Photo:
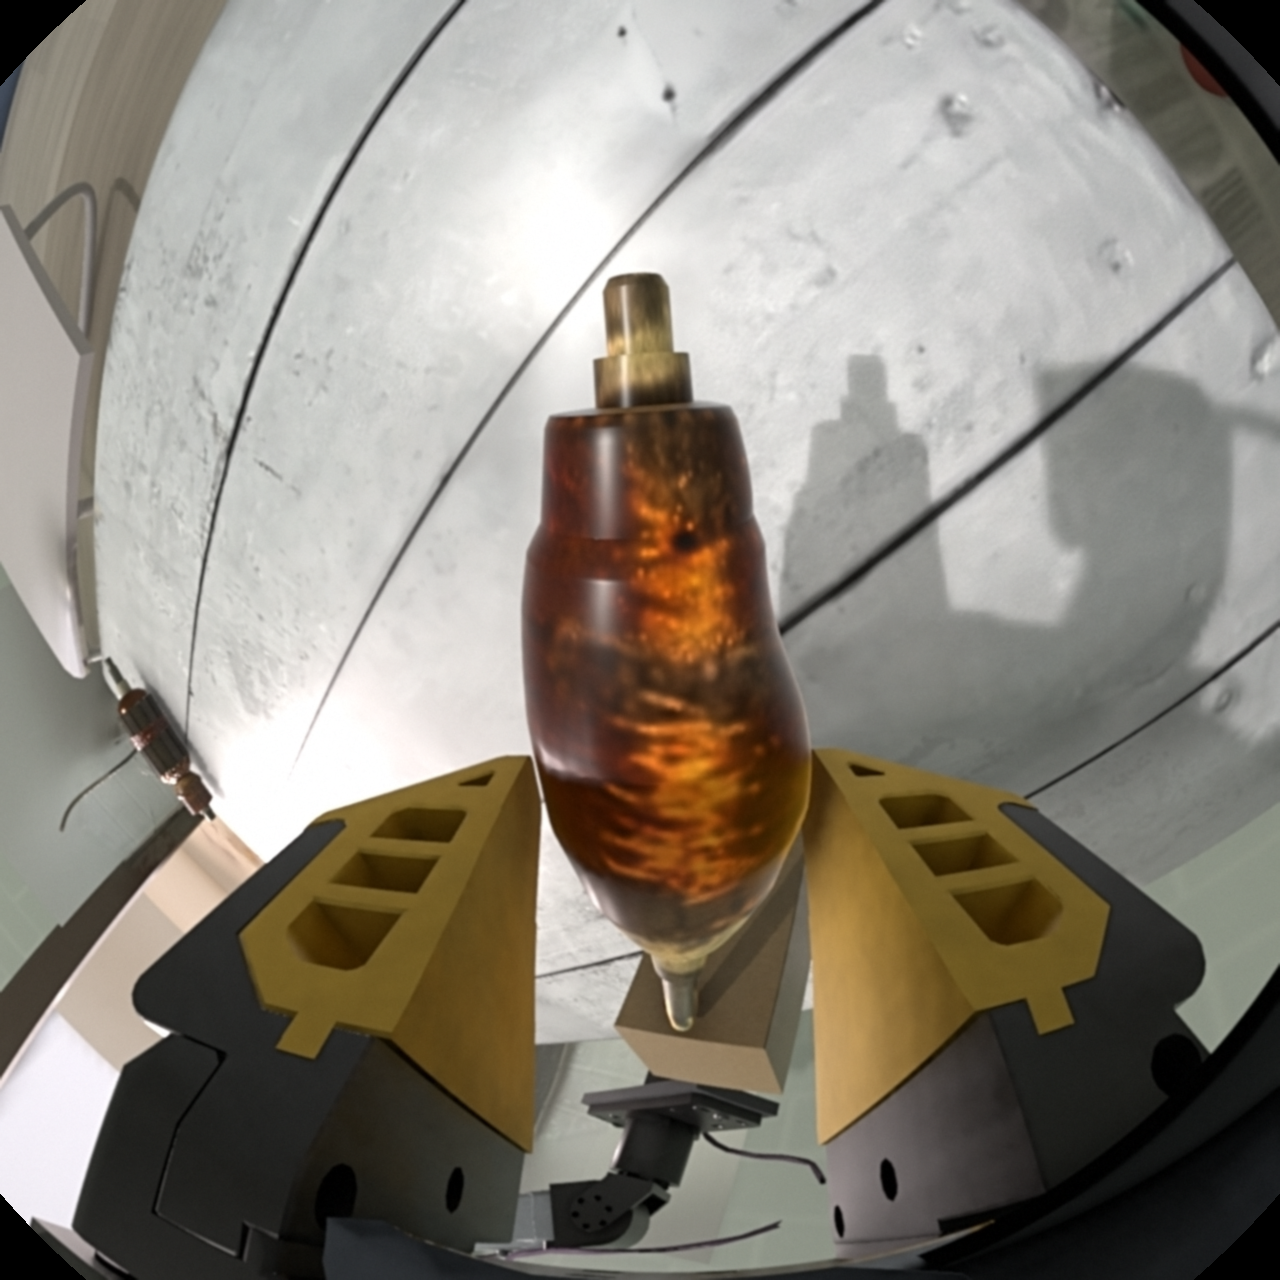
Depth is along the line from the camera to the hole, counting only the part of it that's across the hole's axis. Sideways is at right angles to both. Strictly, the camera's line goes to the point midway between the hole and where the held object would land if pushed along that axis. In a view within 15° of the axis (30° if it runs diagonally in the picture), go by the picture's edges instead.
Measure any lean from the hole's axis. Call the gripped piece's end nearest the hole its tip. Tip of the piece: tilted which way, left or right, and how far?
11° to the left
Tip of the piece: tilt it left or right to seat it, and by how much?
Right by 11°
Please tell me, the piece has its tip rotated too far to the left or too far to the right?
Too far to the left.
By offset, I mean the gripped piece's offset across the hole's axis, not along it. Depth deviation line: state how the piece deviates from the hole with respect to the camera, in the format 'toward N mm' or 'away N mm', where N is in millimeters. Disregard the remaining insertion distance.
toward 7 mm
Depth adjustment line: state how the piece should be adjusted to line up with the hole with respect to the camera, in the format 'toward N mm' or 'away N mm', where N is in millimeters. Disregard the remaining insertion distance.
away 7 mm
